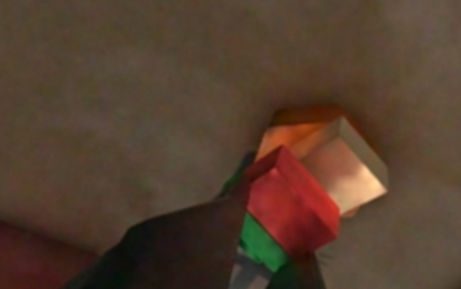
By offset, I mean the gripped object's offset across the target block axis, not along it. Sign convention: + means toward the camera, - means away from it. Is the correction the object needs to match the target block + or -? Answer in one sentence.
The correction is -.

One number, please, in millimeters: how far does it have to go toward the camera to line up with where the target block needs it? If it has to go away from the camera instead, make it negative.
-8 mm

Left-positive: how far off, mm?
7 mm

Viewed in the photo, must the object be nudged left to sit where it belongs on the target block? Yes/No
No

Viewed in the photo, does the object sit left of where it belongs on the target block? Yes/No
Yes

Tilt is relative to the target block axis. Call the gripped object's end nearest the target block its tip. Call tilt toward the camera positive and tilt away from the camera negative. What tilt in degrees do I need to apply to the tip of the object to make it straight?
+6°
